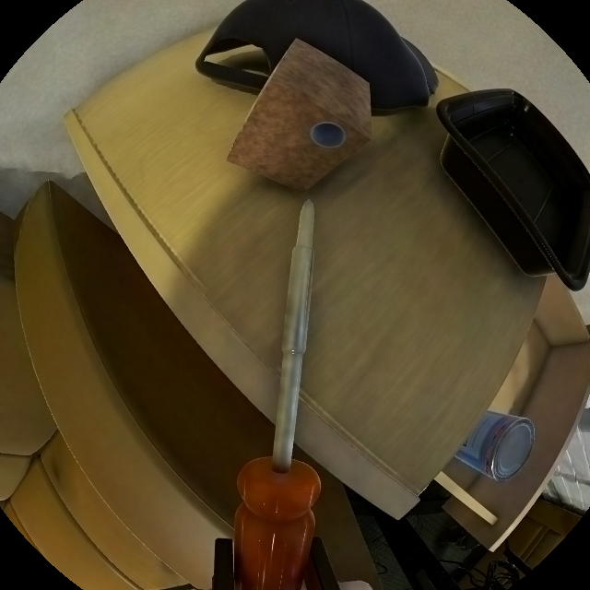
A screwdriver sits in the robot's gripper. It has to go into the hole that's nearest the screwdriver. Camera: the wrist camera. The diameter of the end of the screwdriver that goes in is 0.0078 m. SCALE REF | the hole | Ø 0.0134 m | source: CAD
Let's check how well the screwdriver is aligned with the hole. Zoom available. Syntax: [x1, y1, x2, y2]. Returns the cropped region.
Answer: [210, 40, 440, 270]
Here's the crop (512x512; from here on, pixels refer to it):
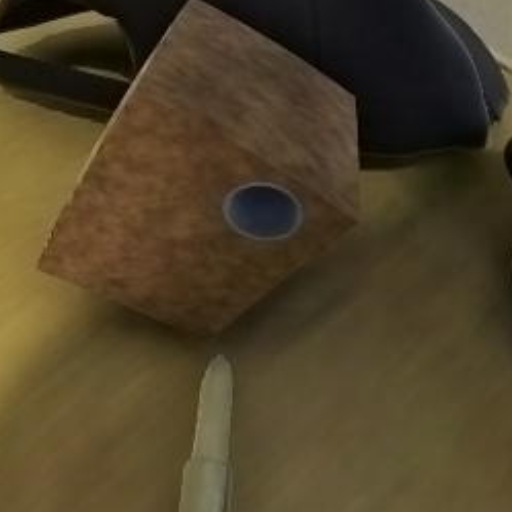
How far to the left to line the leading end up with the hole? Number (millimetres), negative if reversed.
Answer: -3.3
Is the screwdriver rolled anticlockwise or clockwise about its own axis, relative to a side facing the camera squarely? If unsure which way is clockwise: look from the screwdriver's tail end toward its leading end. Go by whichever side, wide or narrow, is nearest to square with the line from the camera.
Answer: Clockwise
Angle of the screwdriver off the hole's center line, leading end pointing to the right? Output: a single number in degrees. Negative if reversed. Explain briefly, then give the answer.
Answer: Leading end at (219, 355)
20 mm back along its center line: (209, 457)
If it were straight, that would be at (201, 456)
The difference has a component of 8.7 px to the right
At about 6.24 px/mm, that's 8.7 / 6.24 = 1.4 mm
Its tail end leans asin(1.4 / 20) = 4° that way, so its leading end points to the left
Final answer: -4
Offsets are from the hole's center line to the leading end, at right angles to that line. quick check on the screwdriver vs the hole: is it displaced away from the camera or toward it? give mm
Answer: away from the camera, 9.8 mm
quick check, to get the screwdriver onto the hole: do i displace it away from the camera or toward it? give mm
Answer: toward the camera, 9.8 mm
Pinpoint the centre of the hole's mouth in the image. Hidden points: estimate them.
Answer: (263, 212)
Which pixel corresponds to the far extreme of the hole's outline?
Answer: (258, 236)
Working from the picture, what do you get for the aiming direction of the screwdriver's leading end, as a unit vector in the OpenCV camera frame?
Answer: [0.10, -0.97, 0.22]
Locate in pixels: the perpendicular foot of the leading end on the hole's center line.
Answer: (244, 325)
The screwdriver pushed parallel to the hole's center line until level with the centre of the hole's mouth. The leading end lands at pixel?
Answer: (240, 244)
